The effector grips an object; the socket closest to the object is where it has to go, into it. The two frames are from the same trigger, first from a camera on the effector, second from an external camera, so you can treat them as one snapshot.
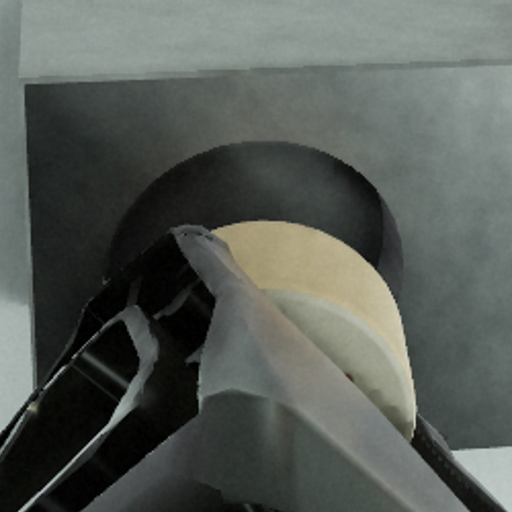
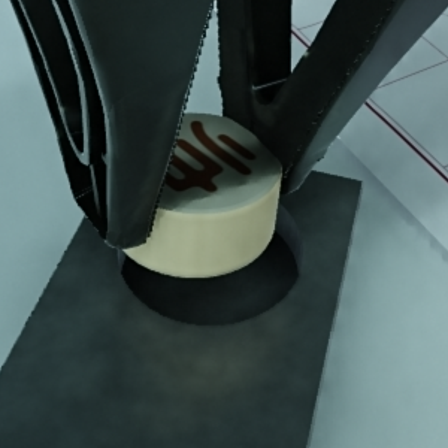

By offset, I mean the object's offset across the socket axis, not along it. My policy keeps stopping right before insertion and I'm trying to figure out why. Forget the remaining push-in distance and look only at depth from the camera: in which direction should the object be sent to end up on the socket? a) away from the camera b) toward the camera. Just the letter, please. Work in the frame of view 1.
b

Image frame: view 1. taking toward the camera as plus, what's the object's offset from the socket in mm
-2.9 mm

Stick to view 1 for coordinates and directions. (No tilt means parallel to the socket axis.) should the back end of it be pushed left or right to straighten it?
right
